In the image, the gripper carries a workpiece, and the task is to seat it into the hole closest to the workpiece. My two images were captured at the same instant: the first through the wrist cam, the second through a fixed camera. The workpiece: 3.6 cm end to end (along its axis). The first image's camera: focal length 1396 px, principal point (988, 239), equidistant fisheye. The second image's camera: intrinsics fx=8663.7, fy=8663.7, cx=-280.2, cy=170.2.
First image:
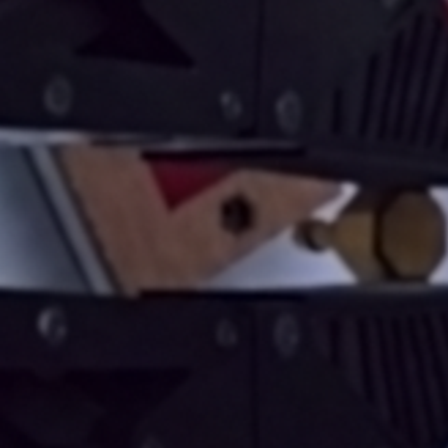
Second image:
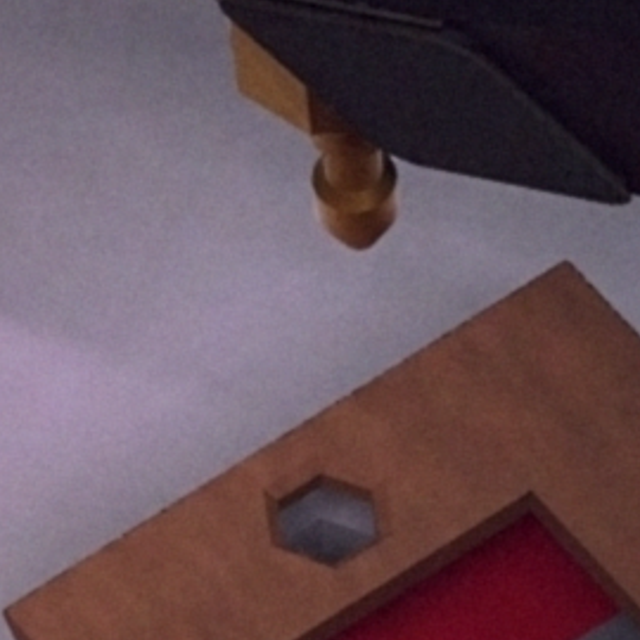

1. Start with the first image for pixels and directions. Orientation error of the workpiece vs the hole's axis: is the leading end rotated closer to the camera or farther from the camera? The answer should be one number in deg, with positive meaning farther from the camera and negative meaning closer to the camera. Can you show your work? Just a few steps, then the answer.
Leading end at (295, 236)
30 mm back along its center line: (391, 235)
If it were straight, that would be at (382, 240)
The difference has a component of 9.1 px farther from the camera
At about 5.26 px/mm, that's 9.1 / 5.26 = 1.7 mm
Its back end leans asin(1.7 / 30) = 3° that way, so its leading end points closer to the camera
Final answer: -3
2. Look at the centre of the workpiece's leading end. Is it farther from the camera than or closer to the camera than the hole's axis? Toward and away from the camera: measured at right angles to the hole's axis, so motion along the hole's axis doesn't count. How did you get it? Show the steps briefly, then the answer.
The first image: leading end at (295, 236), hole at (238, 216)
The second image: leading end at (360, 237), hole at (327, 510)
Let g be the gap along the axis, d the offset away from the first image's camera, and s the offset downward in the first image
s ≈ 3.0 mm
In the first image it looks 10.4 mm out along the axis: 0.43 g + 0.9 d - 0.01 s = 10.4
In the second image it looks 19.3 mm out along the axis: 0.55 g - 0.1 d + 0.83 s = 19.3
Solving: g = 30.1 mm, d = -2.8 mm
Final answer: Closer
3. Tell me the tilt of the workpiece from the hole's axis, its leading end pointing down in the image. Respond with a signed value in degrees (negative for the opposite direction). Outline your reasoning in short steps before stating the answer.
Leading end at (295, 236)
30 mm back along its center line: (391, 235)
If it were straight, that would be at (382, 240)
The difference has a component of 6.3 px up in the image
At about 6.42 px/mm, that's 6.3 / 6.42 = 1.0 mm
Its back end leans asin(1.0 / 30) = 2° that way, so its leading end points down in the image
Final answer: +2
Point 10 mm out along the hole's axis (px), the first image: (260, 217)
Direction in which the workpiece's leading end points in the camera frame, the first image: [-0.86, 0.00, 0.50]
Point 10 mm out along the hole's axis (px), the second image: (327, 434)
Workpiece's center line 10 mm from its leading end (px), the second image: (352, 158)
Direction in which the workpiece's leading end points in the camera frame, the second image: [0.11, 0.55, 0.83]
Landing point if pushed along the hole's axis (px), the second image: (359, 473)
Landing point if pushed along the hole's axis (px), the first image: (225, 232)
